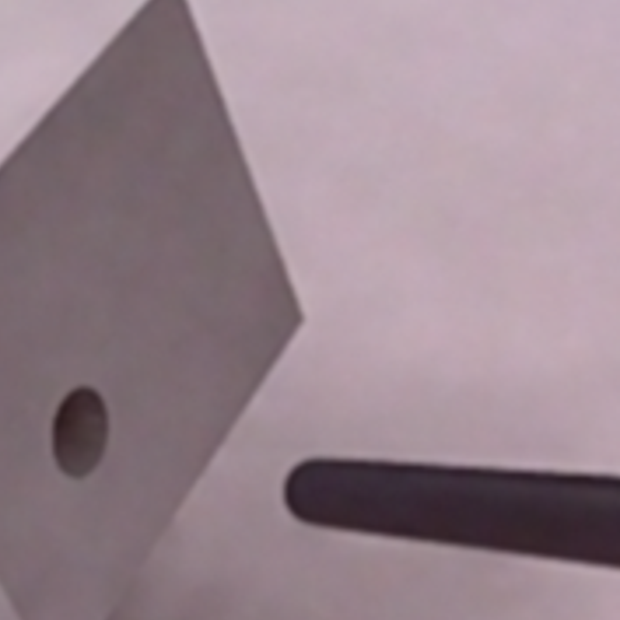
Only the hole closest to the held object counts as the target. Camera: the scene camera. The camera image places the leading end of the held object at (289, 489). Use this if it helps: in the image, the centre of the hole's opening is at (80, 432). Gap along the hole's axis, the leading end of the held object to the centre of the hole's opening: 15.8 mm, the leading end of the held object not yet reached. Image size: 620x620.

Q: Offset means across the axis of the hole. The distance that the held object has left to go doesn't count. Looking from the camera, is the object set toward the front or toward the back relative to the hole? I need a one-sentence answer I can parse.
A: It is set toward the back.

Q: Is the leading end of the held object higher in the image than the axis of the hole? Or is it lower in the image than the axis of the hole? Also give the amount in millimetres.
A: 2 mm lower

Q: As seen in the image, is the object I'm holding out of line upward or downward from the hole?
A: downward

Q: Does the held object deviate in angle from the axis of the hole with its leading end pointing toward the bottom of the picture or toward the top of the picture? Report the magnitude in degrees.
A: 2° down

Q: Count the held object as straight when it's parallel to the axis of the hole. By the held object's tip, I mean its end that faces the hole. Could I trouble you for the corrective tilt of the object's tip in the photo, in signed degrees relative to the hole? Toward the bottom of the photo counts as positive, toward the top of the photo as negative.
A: -2°

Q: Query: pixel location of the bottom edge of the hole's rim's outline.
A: (74, 479)

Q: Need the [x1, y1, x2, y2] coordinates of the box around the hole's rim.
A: [51, 385, 109, 479]

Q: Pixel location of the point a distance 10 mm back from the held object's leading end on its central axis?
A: (429, 503)

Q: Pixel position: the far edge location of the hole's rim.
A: (108, 436)

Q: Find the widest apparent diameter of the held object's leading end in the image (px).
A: 67

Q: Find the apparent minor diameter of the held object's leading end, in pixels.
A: 36

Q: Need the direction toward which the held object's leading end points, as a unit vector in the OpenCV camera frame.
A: [-0.84, -0.07, 0.54]

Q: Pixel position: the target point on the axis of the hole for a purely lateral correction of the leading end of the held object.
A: (281, 457)

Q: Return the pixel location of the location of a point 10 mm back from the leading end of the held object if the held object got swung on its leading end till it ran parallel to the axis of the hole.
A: (431, 508)

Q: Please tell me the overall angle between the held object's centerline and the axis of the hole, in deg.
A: 2
